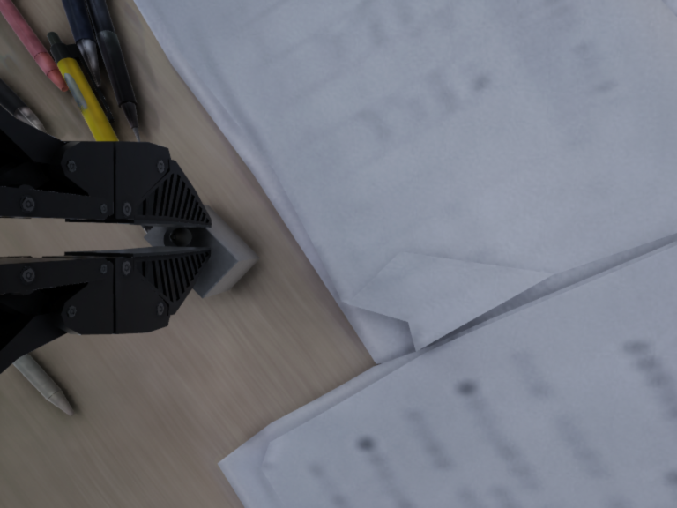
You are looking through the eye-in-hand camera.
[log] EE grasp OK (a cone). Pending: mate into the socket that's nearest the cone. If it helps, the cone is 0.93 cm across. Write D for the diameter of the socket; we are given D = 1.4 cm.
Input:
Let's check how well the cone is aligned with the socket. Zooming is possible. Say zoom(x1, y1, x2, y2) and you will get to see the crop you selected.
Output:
zoom(130, 190, 230, 290)
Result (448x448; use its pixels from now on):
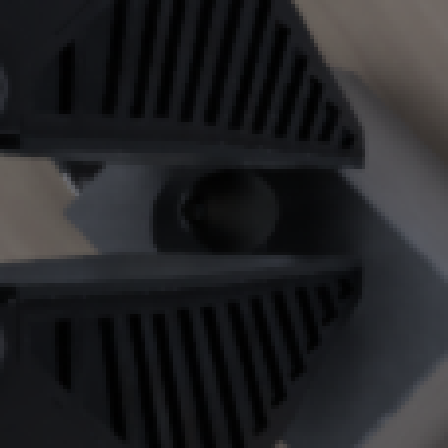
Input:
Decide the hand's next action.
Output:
Swing the cone's back end 16° away from the viewer, pivoting on its leading end. Move the cone 4 mm away from the viewer. Then push it straight in.
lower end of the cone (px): (234, 210)
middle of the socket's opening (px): (210, 224)
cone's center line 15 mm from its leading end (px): (204, 211)
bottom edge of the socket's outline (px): (210, 287)
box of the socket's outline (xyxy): [151, 161, 270, 286]
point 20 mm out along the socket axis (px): (112, 223)
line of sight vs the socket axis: 27°
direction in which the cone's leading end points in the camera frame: [-0.17, -0.04, 0.98]
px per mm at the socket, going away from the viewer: 8.5
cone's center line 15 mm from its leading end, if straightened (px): (163, 209)
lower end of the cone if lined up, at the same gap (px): (203, 224)
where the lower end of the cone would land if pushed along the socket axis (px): (241, 210)
